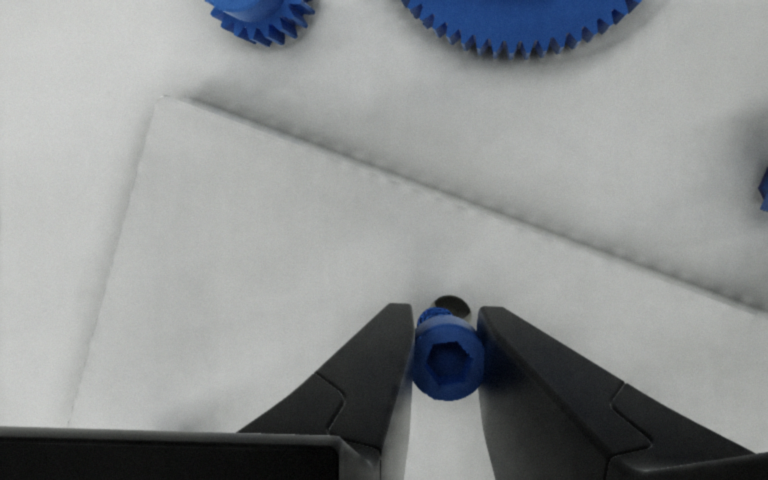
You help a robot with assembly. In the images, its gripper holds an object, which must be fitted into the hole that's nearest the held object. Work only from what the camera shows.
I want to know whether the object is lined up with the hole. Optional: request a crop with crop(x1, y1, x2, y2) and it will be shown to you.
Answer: crop(370, 270, 490, 390)
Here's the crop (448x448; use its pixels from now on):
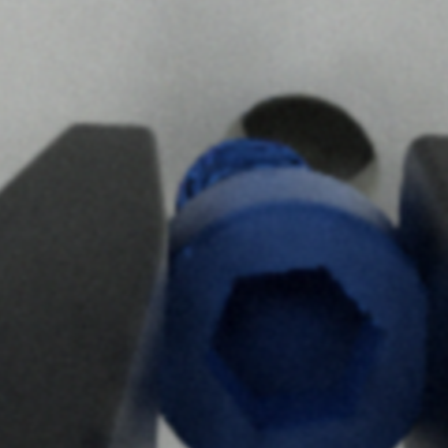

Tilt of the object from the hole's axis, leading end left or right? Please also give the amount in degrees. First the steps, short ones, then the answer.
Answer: Leading end at [248, 208]
20 mm back along its center line: [281, 300]
If it were straight, that would be at [207, 324]
The difference has a component of 62.6 px right
At about 21.68 px/mm, that's 62.6 / 21.68 = 2.9 mm
Its back end leans asin(2.9 / 20) = 8° that way, so its leading end points left
Answer: 8° left

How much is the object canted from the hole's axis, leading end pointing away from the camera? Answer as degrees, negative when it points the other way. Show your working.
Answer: Leading end at [248, 208]
20 mm back along its center line: [281, 300]
If it were straight, that would be at [207, 324]
The difference has a component of 44.7 px closer to the camera
At about 20.53 px/mm, that's 44.7 / 20.53 = 2.2 mm
Its back end leans asin(2.2 / 20) = 6° that way, so its leading end points farther from the camera
Answer: 6

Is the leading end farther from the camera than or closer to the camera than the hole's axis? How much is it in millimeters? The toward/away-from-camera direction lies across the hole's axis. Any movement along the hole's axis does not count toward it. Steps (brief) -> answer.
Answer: Leading end at [248, 208], hole at [296, 175]
Gap along the axis ≈ 1.9 mm
Pushed straight in, it lands at [252, 198]
Its miss has a component of 36.8 px farther from the camera
Scale that way ≈ 17.39 px/mm
Offset = 36.8 / 17.39 = 2.1 mm
Answer: 2.1 mm farther

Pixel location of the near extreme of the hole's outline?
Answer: [321, 100]

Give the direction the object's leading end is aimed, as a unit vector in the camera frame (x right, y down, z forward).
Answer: [0.01, -0.08, 1.00]

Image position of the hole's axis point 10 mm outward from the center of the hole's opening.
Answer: [282, 225]
